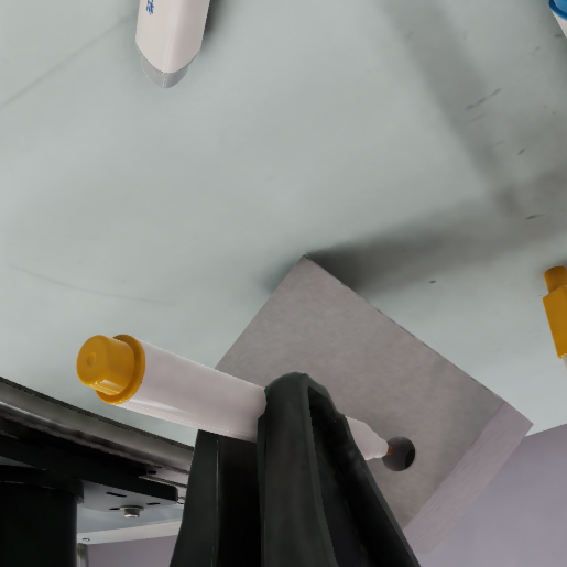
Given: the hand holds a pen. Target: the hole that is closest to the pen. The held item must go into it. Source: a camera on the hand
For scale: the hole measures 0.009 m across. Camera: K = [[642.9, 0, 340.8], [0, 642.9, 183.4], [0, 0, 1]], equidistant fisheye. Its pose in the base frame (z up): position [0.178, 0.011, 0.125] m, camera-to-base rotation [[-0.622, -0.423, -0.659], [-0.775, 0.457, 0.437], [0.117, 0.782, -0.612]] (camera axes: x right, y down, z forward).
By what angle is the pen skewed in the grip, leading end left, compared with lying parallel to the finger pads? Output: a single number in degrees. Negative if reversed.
0
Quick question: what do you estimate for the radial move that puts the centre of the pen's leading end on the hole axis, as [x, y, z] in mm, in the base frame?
[0.3, 1.9, -1.2]
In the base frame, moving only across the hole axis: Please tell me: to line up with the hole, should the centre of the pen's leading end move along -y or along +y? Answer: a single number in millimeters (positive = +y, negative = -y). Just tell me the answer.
1.9
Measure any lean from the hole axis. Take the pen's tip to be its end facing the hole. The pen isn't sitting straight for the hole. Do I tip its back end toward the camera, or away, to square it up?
Away
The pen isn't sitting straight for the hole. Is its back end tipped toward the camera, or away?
Toward
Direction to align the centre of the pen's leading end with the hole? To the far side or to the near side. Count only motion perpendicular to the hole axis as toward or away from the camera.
far side
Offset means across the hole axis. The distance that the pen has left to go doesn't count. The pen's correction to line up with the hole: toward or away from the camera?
Away
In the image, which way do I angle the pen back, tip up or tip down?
Tip down
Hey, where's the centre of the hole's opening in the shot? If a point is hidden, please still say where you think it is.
[398, 453]
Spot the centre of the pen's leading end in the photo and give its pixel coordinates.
[389, 450]
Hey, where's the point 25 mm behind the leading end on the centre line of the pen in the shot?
[337, 437]
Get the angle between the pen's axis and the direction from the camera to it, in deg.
25
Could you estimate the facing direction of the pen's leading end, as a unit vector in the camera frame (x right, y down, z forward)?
[0.47, 0.45, 0.76]
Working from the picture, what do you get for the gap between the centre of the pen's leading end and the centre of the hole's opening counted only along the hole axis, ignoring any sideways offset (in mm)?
10.2
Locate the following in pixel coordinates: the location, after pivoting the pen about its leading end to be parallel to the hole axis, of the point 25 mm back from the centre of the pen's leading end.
[337, 430]
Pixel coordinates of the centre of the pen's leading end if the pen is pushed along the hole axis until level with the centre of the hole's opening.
[406, 456]
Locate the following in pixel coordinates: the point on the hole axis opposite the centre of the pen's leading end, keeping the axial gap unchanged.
[380, 447]
